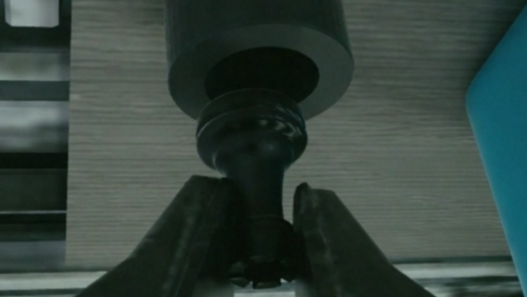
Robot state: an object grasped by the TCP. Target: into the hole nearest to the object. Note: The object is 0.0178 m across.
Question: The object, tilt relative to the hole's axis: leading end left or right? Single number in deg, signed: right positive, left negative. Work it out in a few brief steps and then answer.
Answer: Leading end at (249, 119)
20 mm back along its center line: (260, 228)
If it were straight, that would be at (262, 231)
The difference has a component of 0.9 px left
At about 6.72 px/mm, that's 0.9 / 6.72 = 0.1 mm
Its back end leans asin(0.1 / 20) = 0° that way
=> 0
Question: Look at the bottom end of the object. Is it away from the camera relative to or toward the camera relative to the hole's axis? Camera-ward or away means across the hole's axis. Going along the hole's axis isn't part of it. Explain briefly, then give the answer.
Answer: Leading end at (249, 119), hole at (262, 81)
Gap along the axis ≈ 7.7 mm
Pushed straight in, it lands at (245, 80)
Its miss has a component of 3.0 px toward the camera
Scale that way ≈ 3.46 px/mm
Offset = 3.0 / 3.46 = 0.9 mm
=> Toward
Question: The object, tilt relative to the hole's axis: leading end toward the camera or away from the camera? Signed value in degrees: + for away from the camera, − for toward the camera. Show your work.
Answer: Leading end at (249, 119)
20 mm back along its center line: (260, 228)
If it were straight, that would be at (262, 231)
The difference has a component of 3.0 px toward the camera
At about 2.99 px/mm, that's 3.0 / 2.99 = 1.0 mm
Its back end leans asin(1.0 / 20) = 3° that way, so its leading end points away from the camera
=> 3
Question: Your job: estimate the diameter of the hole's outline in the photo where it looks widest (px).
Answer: 116 px
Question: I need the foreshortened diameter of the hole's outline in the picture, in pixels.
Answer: 66 px
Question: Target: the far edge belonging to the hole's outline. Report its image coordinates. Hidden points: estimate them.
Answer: (265, 113)
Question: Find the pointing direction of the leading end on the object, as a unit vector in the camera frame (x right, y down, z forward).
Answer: [-0.10, -0.80, 0.60]
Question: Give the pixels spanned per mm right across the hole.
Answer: 6.0
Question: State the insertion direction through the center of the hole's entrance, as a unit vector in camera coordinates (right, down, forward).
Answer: [-0.11, -0.82, 0.56]
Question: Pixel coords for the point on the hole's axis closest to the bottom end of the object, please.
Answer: (266, 120)
